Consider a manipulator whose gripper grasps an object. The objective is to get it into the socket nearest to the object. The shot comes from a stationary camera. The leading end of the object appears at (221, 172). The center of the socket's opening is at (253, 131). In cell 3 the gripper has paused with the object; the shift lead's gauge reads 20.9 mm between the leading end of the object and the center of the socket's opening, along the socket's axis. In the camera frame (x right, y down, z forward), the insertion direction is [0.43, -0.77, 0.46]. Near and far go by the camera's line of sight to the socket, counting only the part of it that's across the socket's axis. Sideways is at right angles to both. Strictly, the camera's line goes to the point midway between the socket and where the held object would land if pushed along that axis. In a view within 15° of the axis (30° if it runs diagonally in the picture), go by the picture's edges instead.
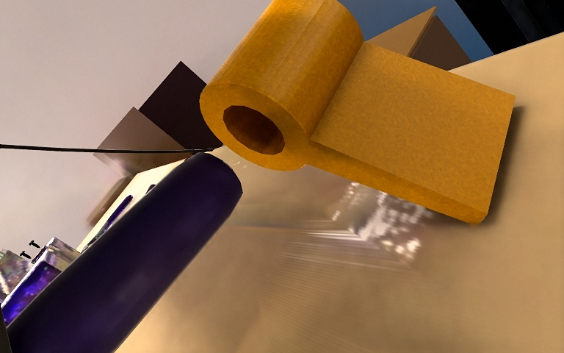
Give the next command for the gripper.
Tilt the object's tail end 8 deg to the right and 7 deg further from the camera, pivoting on its leading end. Shift the object 2 mm to the right and 3 mm further from the camera. Then guide it straight in.

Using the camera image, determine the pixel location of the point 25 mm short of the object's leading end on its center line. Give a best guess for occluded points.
(168, 228)

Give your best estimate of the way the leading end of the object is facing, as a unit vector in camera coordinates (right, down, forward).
[0.51, -0.64, 0.57]

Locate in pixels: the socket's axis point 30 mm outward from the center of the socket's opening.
(208, 200)

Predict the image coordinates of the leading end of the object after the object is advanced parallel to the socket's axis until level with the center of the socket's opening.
(252, 125)

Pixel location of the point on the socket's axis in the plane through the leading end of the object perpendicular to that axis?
(223, 178)
